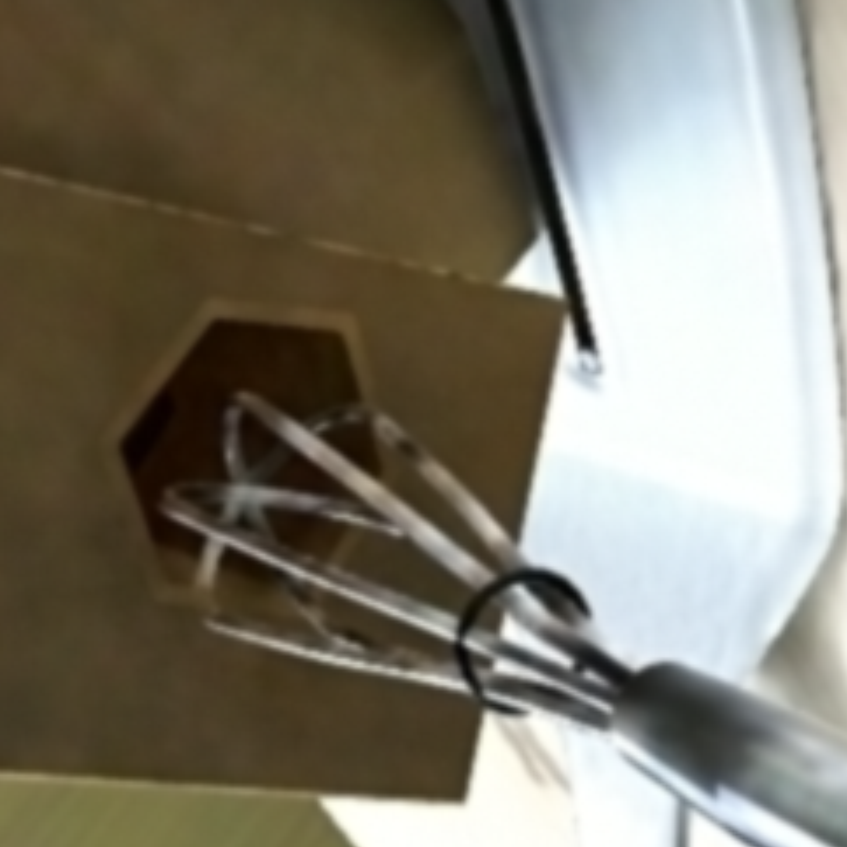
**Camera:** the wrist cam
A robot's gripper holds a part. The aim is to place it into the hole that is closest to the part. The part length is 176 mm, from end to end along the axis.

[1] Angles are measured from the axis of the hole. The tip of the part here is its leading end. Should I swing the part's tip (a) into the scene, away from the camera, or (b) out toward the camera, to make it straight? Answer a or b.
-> b
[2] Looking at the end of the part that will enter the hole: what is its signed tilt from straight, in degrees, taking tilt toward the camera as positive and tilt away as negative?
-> -10°
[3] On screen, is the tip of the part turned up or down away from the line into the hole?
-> up
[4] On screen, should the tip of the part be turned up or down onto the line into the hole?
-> down
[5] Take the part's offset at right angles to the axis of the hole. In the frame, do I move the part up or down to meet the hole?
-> up
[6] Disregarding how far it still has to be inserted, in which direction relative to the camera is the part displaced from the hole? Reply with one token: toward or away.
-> toward
